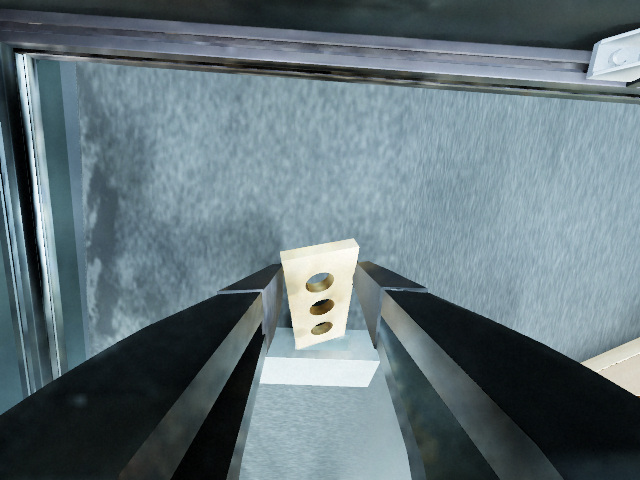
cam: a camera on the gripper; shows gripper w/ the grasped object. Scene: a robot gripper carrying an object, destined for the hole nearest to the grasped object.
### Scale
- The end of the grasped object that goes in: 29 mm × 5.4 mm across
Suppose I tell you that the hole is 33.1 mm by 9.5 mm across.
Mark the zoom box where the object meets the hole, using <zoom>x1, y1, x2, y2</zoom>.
<zoom>240, 200, 400, 360</zoom>
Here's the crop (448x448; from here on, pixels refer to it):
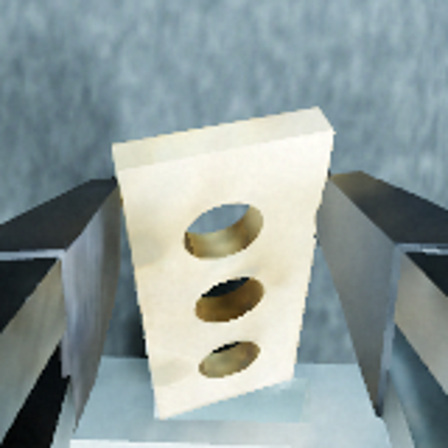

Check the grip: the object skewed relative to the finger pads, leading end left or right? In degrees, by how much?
Right, 0.3°

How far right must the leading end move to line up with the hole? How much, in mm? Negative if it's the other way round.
2.0

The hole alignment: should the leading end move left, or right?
Right

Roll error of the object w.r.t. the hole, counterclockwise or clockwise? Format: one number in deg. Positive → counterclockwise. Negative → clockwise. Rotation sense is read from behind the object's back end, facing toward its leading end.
18.9

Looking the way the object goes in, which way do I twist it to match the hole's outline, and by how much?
Clockwise, 18.9°

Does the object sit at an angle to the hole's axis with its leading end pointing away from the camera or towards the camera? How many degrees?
Towards, 2.0°

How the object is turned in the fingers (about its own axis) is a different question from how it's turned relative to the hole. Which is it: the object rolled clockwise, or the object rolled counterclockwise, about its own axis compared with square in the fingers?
Counterclockwise

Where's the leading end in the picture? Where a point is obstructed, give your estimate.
[223, 386]

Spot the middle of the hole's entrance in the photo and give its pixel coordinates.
[233, 397]

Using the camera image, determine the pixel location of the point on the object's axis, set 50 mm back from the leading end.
[225, 234]

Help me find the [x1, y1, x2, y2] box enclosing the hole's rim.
[153, 373, 312, 423]

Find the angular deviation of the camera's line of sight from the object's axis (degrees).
25.9°

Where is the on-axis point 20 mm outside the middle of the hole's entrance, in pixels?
[234, 352]

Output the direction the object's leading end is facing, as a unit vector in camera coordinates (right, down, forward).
[0.00, 0.76, 0.65]

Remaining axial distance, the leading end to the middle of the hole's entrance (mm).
5.1 mm

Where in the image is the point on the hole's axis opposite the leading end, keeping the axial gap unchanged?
[233, 386]

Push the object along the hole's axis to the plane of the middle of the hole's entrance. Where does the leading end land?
[223, 397]
